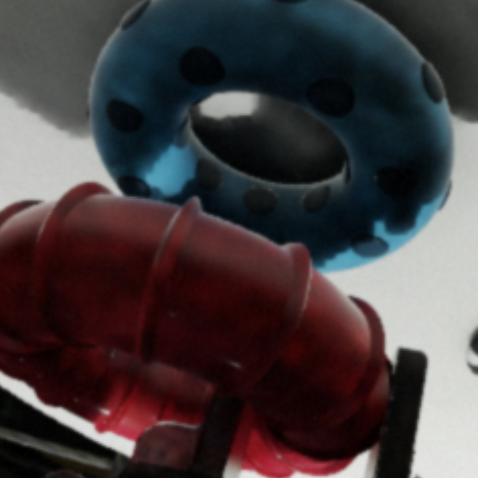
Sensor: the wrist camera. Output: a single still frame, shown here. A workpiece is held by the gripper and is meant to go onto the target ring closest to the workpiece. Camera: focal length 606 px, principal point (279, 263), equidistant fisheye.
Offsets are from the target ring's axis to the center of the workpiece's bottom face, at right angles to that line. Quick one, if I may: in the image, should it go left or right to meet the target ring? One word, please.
right
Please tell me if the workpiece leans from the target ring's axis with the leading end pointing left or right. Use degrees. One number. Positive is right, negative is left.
1
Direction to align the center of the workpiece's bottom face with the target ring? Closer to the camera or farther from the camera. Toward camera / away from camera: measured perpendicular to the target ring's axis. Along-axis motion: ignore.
closer
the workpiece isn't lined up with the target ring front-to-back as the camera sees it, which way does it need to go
forward, toward the camera
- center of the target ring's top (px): (251, 187)
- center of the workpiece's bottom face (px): (191, 303)
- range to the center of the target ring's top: 15.1 cm
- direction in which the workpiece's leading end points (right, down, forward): [0.24, -0.81, 0.54]
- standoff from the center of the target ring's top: 31 mm
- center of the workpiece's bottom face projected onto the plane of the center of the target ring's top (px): (227, 201)
